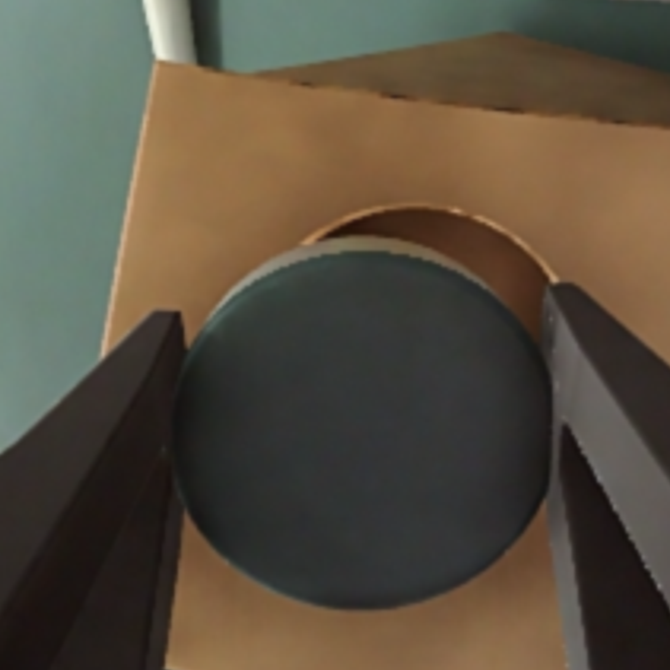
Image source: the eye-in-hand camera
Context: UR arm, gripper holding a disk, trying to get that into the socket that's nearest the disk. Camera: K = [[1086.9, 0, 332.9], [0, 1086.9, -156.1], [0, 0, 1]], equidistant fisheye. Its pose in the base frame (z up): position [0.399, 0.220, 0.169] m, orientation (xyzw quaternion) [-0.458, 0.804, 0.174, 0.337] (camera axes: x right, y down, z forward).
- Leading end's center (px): x=361, y=404
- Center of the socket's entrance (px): x=410, y=371
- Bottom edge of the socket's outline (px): x=410, y=534
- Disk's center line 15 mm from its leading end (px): x=363, y=442
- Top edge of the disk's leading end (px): x=361, y=235
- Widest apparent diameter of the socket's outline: 345 px
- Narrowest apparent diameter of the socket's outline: 328 px
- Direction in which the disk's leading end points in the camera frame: [0.01, 0.25, 0.97]

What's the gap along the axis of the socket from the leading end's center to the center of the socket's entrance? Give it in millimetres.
Can't tell exactly when looking along the axis: probably 0 to 14 mm. A side view would settle it.
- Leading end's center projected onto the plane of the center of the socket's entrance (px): x=366, y=395
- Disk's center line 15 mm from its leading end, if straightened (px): x=348, y=423

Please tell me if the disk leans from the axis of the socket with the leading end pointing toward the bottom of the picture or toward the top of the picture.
Up

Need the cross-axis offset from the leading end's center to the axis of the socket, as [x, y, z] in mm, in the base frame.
[0.9, -4.3, -3.9]

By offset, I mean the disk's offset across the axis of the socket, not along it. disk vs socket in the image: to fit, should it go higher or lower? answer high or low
high

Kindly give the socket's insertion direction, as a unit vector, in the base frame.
[0.00, 0.67, -0.74]
